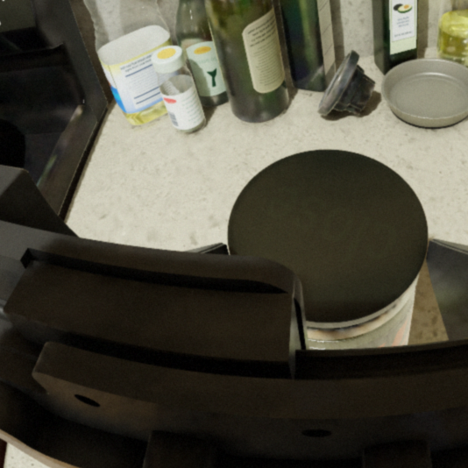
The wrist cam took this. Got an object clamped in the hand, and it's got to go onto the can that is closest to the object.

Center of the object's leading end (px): x=327, y=236
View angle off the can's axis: 33 deg
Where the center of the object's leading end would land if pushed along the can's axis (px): x=329, y=246
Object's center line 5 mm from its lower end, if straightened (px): x=326, y=229
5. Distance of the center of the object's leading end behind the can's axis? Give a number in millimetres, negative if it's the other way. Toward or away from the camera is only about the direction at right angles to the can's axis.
1.5
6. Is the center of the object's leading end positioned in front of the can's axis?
No
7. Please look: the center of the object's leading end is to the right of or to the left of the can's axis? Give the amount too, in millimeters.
0.5 mm right
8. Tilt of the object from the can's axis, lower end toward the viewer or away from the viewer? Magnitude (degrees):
8 deg away
